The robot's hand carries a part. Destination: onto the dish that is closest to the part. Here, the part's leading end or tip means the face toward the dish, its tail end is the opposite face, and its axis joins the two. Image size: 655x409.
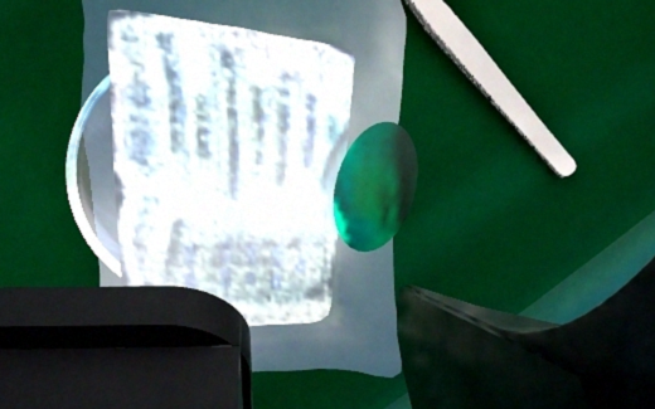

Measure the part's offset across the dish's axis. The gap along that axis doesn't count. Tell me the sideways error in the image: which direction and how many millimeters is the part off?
Right, 14 mm
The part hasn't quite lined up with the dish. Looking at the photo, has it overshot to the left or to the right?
It has overshot to the right.
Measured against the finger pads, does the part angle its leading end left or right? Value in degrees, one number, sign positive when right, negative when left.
-0.3
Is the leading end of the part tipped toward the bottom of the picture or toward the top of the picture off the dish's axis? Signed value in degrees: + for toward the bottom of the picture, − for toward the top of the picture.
-8.6
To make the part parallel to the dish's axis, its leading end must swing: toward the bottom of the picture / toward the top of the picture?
down
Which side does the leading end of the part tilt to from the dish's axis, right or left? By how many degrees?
left, 1.3°
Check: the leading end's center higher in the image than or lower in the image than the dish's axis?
higher
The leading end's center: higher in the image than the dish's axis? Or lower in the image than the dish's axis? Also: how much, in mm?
higher, 1 mm
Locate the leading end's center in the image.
[249, 129]
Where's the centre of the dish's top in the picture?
[202, 166]
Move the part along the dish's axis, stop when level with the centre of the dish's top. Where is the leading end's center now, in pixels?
[253, 161]
